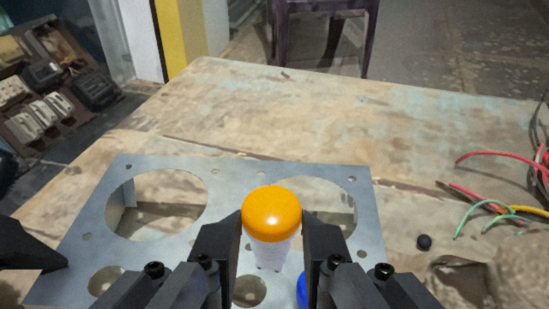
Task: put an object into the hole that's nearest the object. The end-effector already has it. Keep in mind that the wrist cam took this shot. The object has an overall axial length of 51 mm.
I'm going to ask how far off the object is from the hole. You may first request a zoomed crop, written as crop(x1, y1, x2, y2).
crop(170, 149, 330, 309)
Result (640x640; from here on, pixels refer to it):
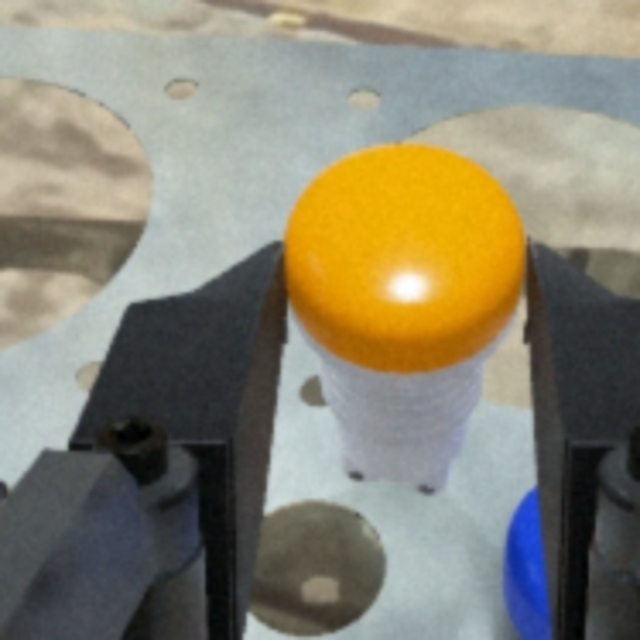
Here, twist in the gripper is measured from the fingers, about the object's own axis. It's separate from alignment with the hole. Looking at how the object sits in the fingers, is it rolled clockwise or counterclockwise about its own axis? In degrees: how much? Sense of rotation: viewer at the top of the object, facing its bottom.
clockwise, 11 deg
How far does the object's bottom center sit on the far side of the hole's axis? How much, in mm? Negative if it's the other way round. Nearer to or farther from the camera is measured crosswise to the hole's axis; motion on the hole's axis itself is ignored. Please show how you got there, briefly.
Bottom at (400, 454), hole at (310, 565)
Gap along the axis ≈ 23.0 mm
Pushed straight in, it lands at (400, 553)
Its miss has a component of 7.5 px to the far side
Scale that way ≈ 6.32 px/mm
Offset = 7.5 / 6.32 = 1.2 mm
Answer: 1.2
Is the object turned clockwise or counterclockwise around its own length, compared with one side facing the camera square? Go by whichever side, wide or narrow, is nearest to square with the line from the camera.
clockwise
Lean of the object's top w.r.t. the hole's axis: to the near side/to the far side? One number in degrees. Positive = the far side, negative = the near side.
-6
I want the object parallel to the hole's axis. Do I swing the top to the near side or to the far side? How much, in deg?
far side, 6 deg
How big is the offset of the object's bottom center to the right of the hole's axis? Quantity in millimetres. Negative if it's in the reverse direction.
12.9
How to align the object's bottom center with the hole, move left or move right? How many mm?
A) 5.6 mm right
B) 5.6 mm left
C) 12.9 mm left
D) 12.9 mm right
C
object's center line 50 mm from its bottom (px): (405, 220)
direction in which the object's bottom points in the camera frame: [-0.02, 0.71, 0.70]
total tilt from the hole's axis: 6 deg
